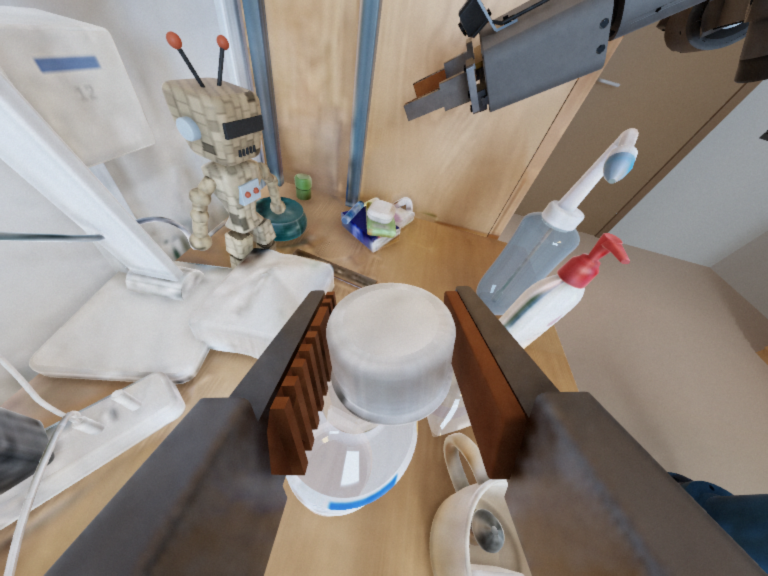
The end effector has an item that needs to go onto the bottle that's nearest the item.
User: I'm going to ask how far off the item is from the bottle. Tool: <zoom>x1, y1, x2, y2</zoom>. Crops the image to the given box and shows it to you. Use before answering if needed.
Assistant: <zoom>280, 270, 510, 500</zoom>
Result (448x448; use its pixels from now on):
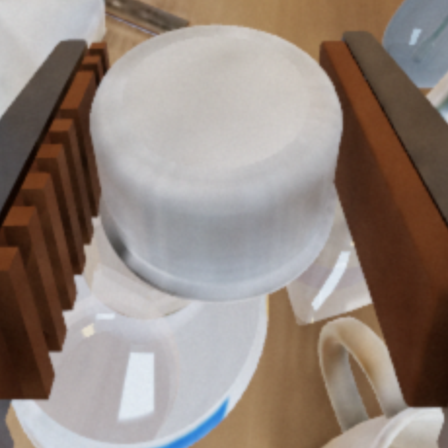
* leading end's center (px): [216, 185]
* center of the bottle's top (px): [156, 216]
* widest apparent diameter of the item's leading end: 234 px
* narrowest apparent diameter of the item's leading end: 203 px
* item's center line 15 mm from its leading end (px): [215, 104]
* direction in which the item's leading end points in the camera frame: [0.02, 0.80, 0.61]
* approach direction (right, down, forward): [-0.19, 0.66, 0.72]
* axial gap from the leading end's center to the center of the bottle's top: 18.0 mm
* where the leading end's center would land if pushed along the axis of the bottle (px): [192, 235]
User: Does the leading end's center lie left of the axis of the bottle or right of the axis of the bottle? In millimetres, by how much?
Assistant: right, 6.3 mm
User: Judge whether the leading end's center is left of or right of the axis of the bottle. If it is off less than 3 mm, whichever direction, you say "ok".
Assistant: right
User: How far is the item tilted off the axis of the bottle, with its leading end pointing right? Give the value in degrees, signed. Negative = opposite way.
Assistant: +15
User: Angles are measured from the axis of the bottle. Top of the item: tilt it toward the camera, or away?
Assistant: Toward
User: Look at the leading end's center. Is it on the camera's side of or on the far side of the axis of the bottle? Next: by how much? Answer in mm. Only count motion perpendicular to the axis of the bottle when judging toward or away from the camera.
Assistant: camera's side, 0.5 mm
